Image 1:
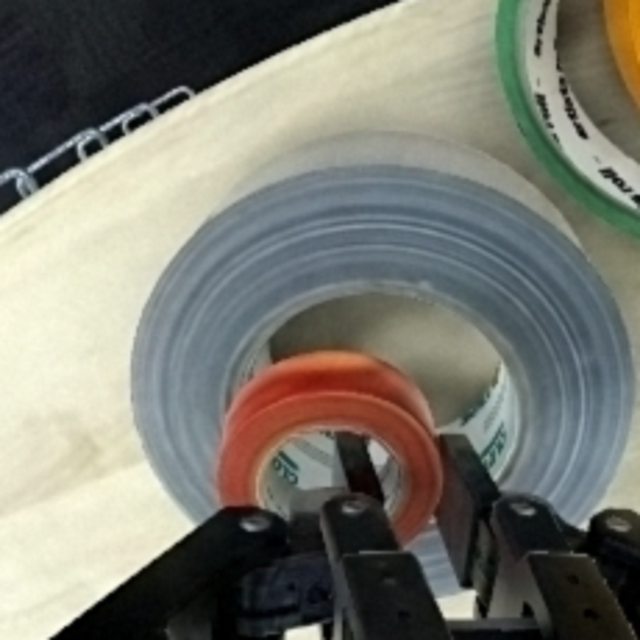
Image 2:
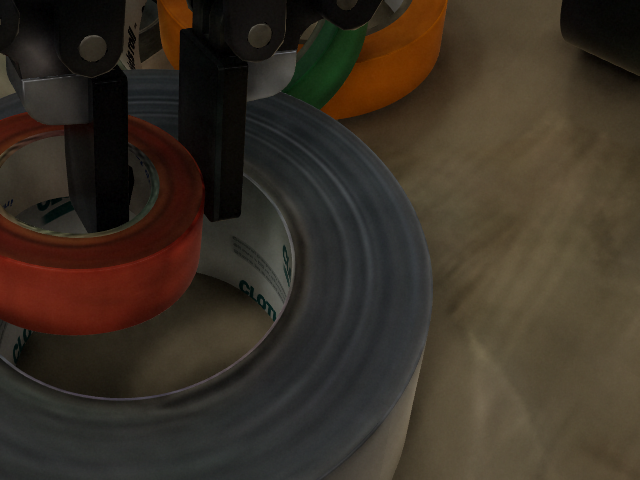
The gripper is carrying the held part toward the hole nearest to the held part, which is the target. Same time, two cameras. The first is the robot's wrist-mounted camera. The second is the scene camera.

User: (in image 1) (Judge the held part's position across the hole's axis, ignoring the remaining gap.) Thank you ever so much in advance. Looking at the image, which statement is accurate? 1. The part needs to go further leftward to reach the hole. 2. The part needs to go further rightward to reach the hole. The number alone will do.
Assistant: 2
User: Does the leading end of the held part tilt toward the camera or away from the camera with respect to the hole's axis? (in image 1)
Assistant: Away
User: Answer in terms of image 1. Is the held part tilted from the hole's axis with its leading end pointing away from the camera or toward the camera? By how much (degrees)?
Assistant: Away, 3 degrees
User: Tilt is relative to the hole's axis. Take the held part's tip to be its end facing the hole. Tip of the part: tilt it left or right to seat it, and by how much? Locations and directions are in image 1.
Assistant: Right by 9°
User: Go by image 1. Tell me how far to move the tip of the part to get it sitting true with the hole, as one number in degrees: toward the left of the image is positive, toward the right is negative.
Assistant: -9°
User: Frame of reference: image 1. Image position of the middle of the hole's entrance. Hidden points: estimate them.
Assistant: (377, 424)
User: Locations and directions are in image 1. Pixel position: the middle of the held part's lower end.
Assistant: (328, 443)
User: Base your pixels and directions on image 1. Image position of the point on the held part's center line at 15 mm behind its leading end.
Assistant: (332, 479)
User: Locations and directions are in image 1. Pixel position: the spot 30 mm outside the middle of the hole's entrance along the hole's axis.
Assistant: (370, 496)
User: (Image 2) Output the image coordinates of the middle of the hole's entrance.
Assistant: (133, 258)
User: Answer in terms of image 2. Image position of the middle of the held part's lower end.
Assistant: (77, 244)
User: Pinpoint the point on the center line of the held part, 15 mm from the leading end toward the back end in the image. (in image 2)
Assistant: (77, 193)
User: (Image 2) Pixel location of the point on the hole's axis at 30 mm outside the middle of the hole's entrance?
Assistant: (118, 165)
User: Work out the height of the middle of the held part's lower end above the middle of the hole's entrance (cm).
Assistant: 1.1 cm
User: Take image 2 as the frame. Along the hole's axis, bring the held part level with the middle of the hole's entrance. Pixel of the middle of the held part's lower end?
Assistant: (84, 274)
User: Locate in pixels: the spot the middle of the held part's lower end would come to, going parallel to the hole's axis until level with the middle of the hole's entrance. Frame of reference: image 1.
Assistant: (333, 420)
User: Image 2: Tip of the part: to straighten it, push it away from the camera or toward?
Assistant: Away
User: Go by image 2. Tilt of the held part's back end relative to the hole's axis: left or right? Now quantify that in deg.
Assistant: Right, 9 degrees
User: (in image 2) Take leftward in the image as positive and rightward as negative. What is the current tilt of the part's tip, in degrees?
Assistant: 9°
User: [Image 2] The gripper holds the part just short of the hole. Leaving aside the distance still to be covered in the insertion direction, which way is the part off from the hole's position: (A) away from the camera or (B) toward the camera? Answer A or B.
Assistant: B
